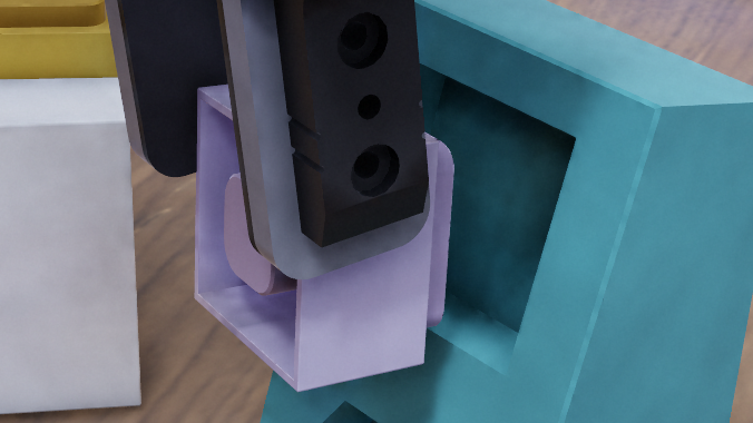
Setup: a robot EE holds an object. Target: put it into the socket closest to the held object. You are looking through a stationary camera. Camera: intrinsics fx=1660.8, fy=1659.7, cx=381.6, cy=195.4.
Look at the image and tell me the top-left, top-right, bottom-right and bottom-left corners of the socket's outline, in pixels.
(389, 48), (576, 137), (505, 376), (332, 270)
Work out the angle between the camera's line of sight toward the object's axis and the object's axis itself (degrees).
60 deg
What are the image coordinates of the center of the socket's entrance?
(446, 208)
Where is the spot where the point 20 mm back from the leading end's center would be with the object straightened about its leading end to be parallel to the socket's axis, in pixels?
(296, 220)
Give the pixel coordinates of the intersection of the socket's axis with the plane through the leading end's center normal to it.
(411, 212)
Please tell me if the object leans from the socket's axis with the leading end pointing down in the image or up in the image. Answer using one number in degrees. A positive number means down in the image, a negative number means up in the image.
-3
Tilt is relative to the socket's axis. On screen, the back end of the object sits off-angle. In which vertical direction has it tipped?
Down
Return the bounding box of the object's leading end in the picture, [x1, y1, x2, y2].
[347, 91, 457, 333]
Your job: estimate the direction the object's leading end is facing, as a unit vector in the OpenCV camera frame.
[0.86, -0.14, 0.49]
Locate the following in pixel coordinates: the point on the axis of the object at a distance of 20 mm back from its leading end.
(271, 230)
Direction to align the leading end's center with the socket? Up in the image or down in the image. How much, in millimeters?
down, 1 mm
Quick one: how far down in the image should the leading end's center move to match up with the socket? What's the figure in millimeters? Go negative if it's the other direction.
1
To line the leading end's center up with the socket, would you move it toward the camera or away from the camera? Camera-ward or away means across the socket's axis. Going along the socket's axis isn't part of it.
toward
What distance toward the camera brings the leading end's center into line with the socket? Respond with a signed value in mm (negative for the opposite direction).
2
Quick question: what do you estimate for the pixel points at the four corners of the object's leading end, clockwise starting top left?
(355, 91), (457, 148), (444, 333), (347, 262)
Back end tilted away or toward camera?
away
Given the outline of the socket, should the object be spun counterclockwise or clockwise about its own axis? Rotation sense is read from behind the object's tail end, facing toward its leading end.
clockwise
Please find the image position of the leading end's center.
(398, 209)
